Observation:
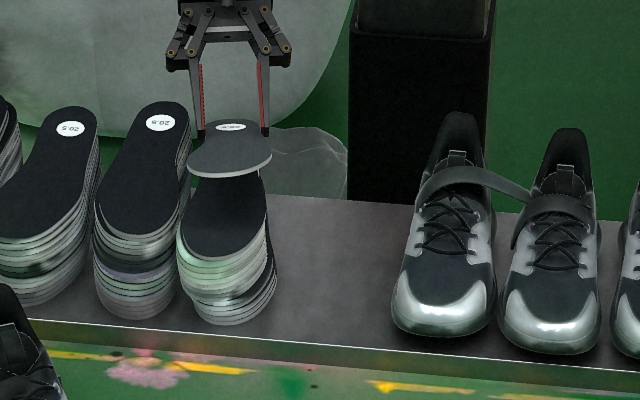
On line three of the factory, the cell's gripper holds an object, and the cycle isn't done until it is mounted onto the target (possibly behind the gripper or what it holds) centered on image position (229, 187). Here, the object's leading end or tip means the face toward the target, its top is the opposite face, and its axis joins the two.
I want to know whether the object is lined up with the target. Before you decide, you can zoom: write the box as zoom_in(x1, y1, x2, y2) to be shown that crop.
zoom_in(80, 60, 380, 360)
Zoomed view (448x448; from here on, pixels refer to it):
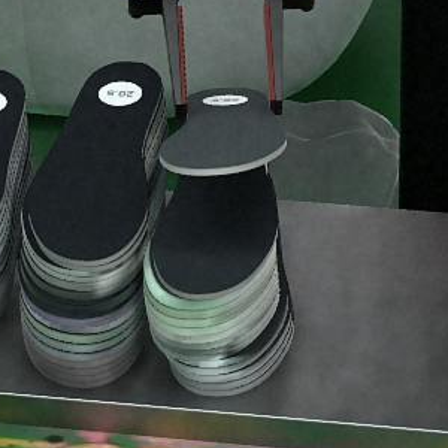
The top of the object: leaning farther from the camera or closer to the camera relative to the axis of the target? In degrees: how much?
Farther, 19 degrees
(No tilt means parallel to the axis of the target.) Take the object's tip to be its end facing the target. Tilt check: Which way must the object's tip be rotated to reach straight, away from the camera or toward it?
The tip must be rotated 19° away from the camera.
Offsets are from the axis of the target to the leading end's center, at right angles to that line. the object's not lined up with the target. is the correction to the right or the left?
to the left
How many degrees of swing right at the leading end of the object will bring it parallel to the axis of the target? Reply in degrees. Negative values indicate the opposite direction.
-1
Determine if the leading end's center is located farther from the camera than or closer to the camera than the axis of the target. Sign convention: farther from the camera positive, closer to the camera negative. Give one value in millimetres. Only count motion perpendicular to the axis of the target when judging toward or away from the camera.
5.3
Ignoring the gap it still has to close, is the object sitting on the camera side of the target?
No
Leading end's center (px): (231, 132)
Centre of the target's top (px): (223, 190)
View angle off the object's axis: 77 degrees
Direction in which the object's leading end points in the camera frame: [0.03, 0.97, 0.25]
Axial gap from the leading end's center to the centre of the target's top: 39.7 mm
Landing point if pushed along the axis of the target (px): (233, 185)
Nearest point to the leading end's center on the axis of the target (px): (222, 136)
